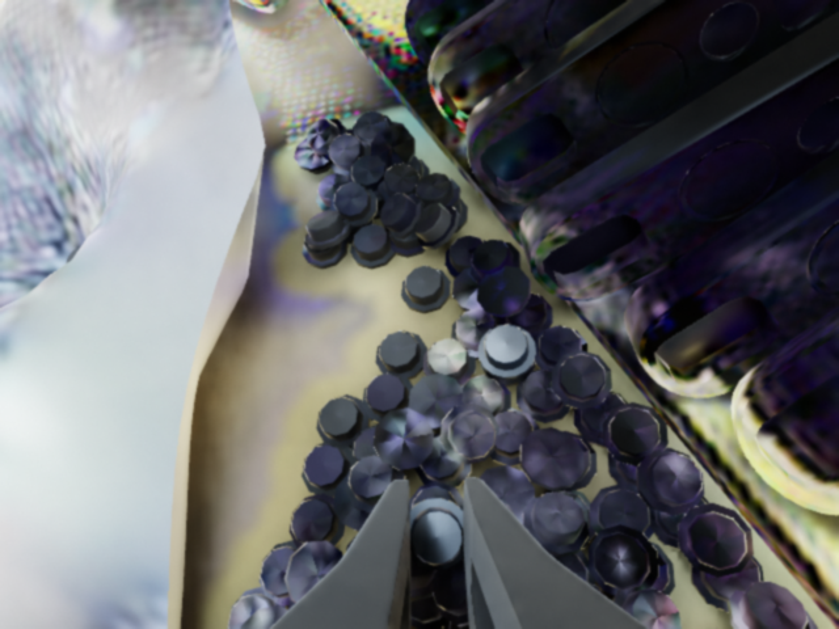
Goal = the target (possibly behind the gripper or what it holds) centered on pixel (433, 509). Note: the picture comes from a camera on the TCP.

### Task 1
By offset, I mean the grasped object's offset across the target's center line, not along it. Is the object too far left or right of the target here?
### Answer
right

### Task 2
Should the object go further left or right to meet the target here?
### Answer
left

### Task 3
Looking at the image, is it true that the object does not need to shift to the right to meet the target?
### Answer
Yes

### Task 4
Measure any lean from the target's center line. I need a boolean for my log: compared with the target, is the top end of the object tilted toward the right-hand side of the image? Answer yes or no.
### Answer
yes

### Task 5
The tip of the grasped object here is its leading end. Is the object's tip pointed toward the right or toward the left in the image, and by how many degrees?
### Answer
Toward the left, 10.5°

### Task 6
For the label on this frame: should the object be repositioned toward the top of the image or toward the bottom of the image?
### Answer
Top

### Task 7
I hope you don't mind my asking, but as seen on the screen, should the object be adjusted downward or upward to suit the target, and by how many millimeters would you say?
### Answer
Upward, 5.7 mm

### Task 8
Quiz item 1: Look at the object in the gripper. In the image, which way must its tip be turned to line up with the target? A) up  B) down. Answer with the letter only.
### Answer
B
